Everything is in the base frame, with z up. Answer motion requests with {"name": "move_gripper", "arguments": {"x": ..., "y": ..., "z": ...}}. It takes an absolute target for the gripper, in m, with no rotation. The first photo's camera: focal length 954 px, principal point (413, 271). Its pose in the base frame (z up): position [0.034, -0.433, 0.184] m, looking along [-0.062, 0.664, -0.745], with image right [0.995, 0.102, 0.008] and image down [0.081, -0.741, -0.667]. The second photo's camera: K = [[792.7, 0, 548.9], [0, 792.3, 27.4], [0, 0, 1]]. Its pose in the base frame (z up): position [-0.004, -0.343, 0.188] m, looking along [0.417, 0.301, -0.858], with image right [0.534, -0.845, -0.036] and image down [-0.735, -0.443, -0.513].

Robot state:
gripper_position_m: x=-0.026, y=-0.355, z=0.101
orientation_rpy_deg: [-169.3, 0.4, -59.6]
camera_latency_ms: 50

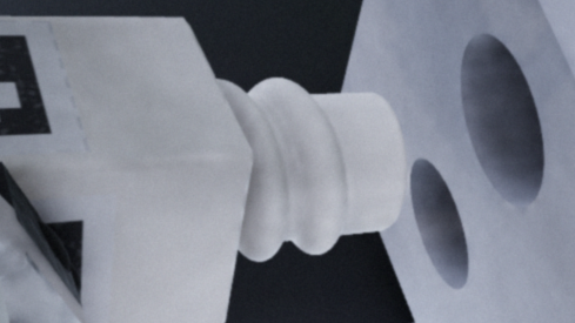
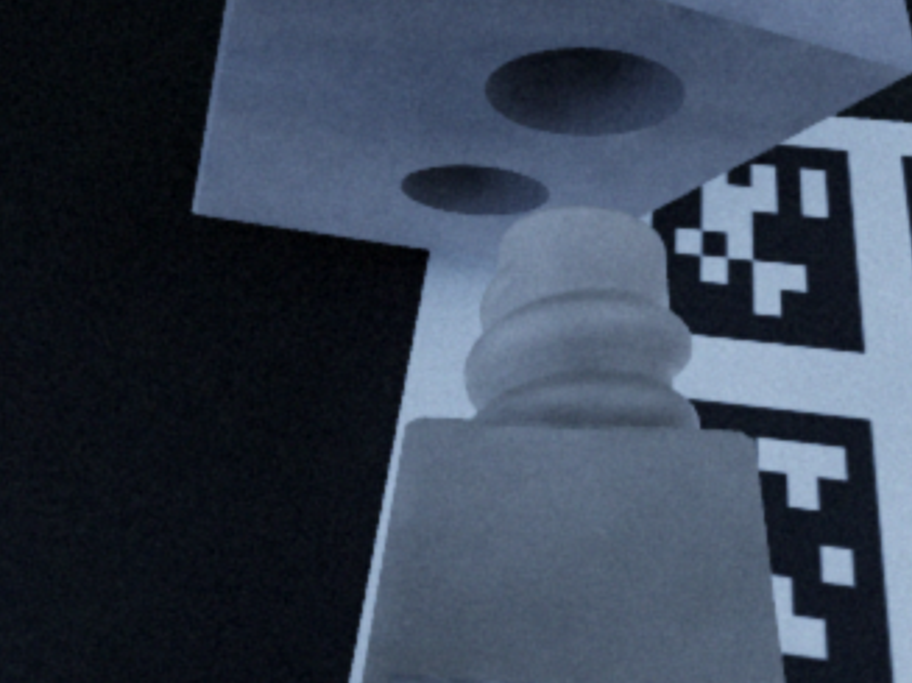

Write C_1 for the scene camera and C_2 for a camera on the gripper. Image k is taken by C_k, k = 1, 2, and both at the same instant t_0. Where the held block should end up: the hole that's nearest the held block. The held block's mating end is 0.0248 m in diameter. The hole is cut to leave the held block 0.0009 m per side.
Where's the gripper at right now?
x=-0.026, y=-0.355, z=0.101
